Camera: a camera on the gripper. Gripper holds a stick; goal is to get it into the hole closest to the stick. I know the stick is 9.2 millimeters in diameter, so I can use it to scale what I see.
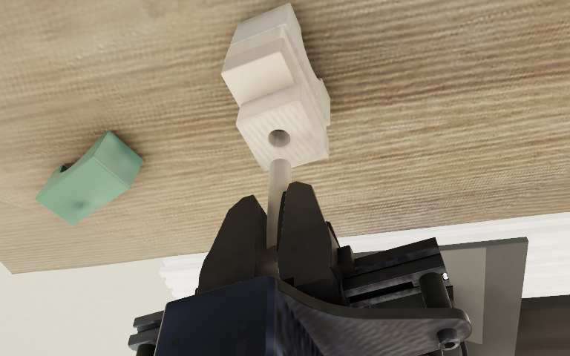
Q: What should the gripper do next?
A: Tilt the stick's tail end 4° left, pivoting on its leading end. Move the stick 2 mm left and 3 mm toward the camera. Then push it straight in.
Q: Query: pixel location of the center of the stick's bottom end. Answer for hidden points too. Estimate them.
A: (280, 166)
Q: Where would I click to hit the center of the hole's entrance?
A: (279, 139)
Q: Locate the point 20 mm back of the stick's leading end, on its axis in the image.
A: (279, 199)
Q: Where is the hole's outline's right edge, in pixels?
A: (290, 140)
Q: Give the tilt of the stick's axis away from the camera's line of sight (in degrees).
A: 38°
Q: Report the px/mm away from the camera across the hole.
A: 1.9
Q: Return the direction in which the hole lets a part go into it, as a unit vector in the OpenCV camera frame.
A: [0.07, -0.64, 0.77]
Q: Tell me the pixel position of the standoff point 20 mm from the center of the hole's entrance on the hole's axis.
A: (275, 167)
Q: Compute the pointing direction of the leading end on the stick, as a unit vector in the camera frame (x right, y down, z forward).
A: [0.00, -0.64, 0.77]
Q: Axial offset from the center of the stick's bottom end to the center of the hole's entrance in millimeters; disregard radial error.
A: 15 mm
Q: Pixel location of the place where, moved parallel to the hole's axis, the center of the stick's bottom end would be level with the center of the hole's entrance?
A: (282, 145)
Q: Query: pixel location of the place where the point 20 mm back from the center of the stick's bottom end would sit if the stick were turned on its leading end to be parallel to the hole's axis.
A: (276, 199)
